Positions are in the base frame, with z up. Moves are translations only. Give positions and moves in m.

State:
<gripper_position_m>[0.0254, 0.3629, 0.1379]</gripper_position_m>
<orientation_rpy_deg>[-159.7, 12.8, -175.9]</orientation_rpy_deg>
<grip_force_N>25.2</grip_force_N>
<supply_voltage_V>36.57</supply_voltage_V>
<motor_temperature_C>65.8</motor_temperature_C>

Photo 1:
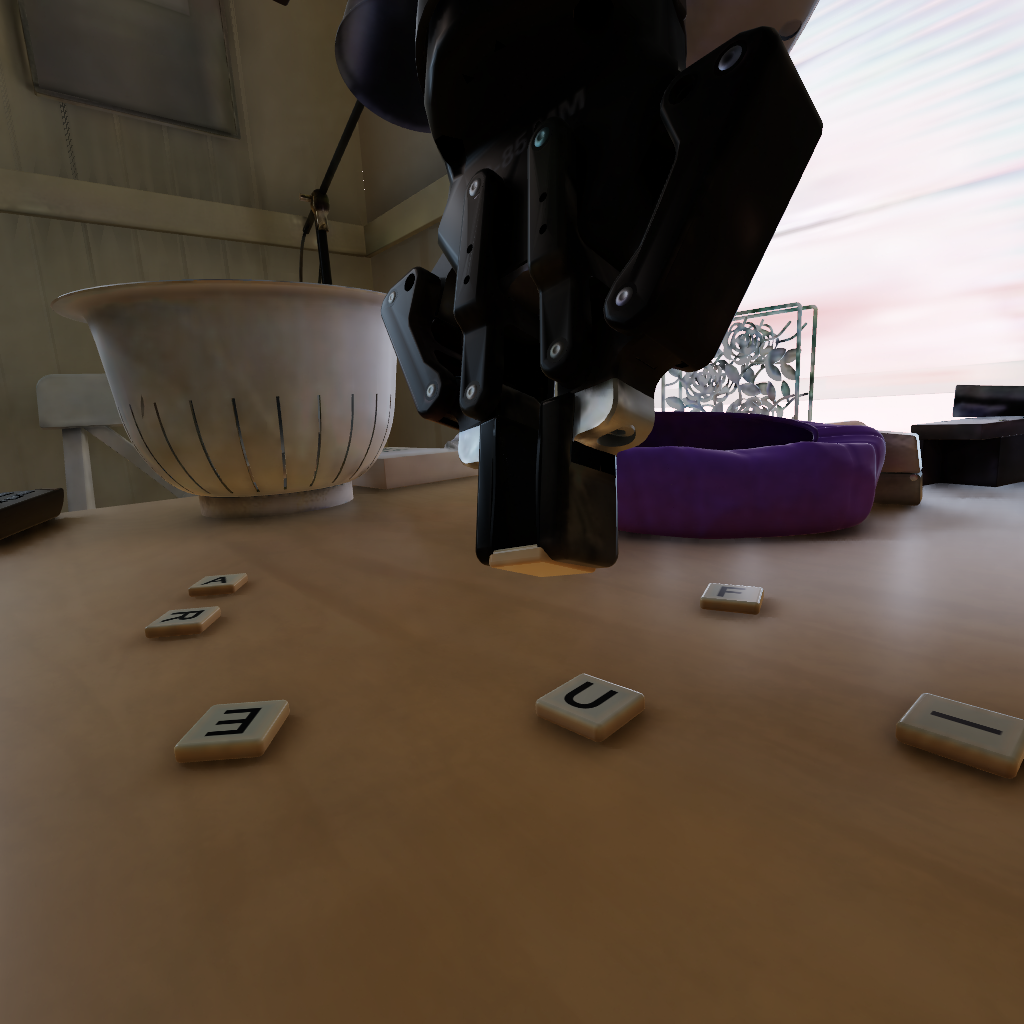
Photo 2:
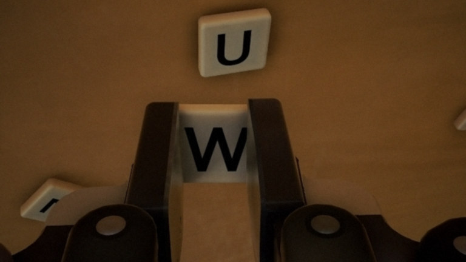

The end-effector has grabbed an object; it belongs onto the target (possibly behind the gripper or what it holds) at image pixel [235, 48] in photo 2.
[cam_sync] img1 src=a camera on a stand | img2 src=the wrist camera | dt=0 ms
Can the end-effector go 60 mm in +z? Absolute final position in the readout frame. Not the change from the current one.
[0.0254, 0.3629, 0.1979]

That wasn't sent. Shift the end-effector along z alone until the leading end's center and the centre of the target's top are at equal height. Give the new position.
[0.0254, 0.3629, 0.1095]
